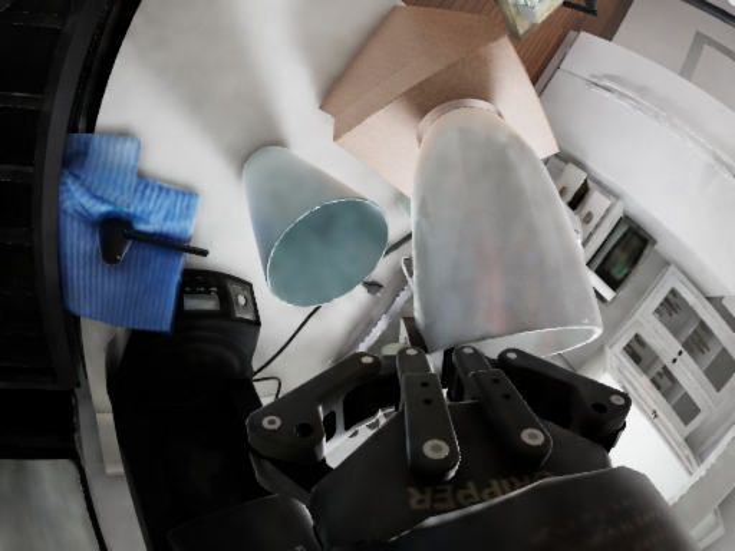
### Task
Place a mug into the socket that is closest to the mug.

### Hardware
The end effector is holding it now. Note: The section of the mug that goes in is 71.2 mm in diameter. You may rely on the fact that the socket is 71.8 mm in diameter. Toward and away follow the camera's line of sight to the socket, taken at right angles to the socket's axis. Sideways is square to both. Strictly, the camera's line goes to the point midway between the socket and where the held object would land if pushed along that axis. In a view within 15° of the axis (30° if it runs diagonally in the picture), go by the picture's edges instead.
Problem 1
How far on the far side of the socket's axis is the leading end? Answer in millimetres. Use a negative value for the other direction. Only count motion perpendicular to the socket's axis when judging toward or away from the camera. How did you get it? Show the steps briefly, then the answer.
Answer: Leading end at (465, 140), socket at (462, 136)
Gap along the axis ≈ 14.9 mm
Pushed straight in, it lands at (461, 126)
Its miss has a component of 9.1 px towards the camera
Scale that way ≈ 0.96 px/mm
Offset = 9.1 / 0.96 = 9.5 mm
So: -9.5
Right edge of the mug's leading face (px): (506, 129)
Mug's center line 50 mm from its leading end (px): (481, 194)
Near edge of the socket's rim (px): (449, 101)
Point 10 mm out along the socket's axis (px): (465, 144)
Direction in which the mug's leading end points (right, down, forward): [-0.02, -0.92, 0.40]
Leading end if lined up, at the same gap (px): (466, 149)
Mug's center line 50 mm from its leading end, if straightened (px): (483, 194)
